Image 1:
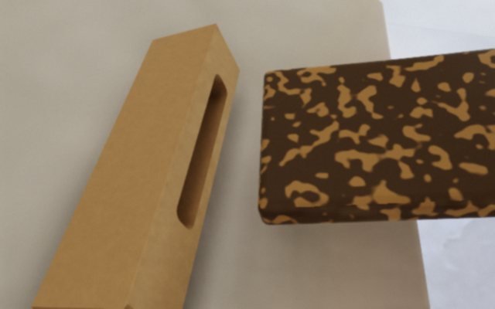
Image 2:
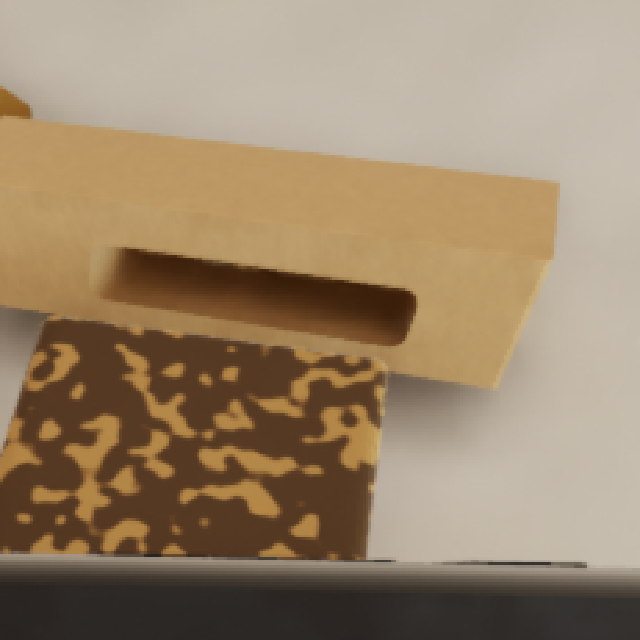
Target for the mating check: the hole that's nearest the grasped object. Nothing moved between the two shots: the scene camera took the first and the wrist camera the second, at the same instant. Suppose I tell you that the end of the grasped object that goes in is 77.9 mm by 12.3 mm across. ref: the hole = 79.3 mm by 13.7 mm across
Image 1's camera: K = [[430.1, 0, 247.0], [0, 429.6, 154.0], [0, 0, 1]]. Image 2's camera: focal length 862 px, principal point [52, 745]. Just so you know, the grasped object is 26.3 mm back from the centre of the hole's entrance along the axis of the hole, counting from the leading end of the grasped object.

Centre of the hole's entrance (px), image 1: [205, 143]
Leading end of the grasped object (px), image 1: [261, 138]
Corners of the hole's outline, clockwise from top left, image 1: [216, 70], [228, 91], [191, 233], [174, 215]
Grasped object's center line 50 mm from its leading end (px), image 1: [389, 129]
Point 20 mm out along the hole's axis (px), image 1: [248, 137]
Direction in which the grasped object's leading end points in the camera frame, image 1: [-0.99, 0.06, 0.15]
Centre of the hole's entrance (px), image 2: [244, 294]
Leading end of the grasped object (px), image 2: [211, 350]
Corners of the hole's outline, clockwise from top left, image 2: [89, 242], [422, 291], [403, 349], [89, 297]
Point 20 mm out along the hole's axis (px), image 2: [224, 338]
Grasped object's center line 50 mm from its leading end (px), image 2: [170, 531]
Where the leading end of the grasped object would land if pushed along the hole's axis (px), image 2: [237, 292]
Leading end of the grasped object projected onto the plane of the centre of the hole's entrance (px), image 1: [204, 146]
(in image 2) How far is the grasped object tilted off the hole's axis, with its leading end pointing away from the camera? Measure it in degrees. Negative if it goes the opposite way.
-10
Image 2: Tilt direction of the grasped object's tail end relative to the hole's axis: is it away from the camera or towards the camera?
Away
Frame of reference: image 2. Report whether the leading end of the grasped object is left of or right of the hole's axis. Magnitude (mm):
Left, 1.7 mm
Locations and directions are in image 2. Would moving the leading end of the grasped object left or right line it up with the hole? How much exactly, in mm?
Right, 1.7 mm
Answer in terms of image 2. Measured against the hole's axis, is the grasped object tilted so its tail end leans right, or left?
Right
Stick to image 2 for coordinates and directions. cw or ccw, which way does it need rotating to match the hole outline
ccw
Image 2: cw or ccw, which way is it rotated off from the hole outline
cw
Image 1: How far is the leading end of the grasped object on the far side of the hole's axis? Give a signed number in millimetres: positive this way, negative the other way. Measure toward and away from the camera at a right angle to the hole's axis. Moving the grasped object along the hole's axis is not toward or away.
-1.3
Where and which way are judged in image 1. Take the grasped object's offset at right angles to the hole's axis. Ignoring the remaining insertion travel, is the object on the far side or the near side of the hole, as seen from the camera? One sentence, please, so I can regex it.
It is on the near side.
